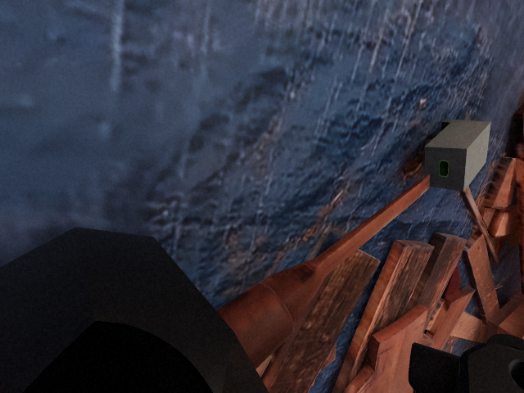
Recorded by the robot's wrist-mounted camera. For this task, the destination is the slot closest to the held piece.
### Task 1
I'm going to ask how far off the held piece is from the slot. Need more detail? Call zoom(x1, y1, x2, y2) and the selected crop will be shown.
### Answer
zoom(370, 120, 470, 220)
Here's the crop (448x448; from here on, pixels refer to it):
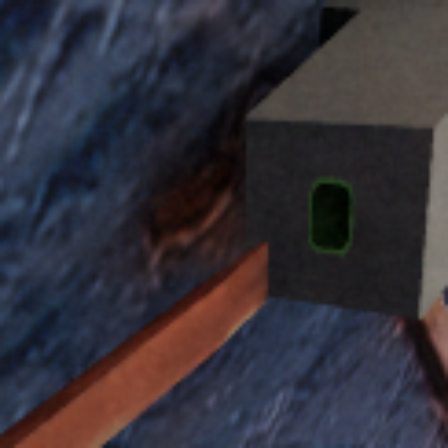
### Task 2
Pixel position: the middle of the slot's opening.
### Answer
(330, 216)
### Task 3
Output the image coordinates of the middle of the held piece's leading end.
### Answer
(264, 272)
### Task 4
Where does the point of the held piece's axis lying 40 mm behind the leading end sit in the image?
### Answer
(95, 401)
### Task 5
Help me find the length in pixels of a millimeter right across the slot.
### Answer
6.9
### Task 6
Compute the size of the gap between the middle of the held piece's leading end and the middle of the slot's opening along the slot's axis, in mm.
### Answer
26.4 mm
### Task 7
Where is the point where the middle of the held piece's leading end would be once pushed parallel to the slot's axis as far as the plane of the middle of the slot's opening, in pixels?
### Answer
(334, 196)
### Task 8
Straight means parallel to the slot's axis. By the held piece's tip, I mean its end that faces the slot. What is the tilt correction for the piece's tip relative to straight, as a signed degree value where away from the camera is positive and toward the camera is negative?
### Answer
+5°
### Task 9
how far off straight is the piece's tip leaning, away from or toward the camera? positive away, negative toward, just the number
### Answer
-5°
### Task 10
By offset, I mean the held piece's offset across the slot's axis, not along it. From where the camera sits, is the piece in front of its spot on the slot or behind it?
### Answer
in front
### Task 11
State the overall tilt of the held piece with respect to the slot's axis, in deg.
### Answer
8 deg
